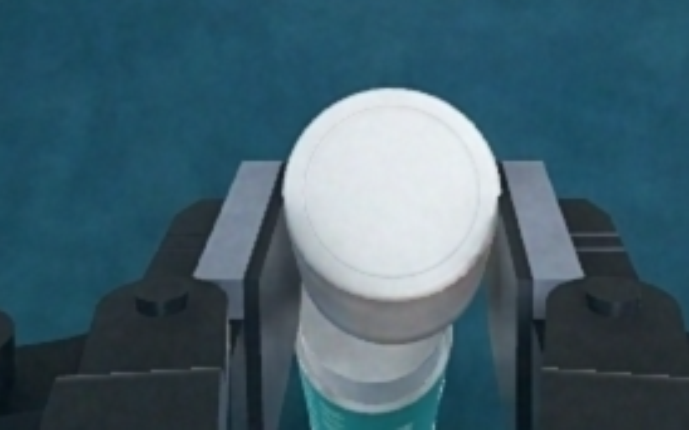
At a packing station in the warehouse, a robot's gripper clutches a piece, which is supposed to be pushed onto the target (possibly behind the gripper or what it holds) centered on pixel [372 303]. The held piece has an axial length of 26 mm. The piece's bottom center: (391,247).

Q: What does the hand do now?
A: Tilt the piece's back end 4° away from the camera, pivoting on its bottom. Move the piece 2.5 mm left and 2.4 mm toward the camera. Then slide it straight on.
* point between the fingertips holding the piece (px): (393,256)
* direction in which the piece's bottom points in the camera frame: [0.02, 0.49, 0.87]
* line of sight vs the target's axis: 16°
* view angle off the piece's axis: 14°
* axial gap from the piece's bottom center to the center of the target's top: 17.9 mm
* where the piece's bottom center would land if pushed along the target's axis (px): (390,287)
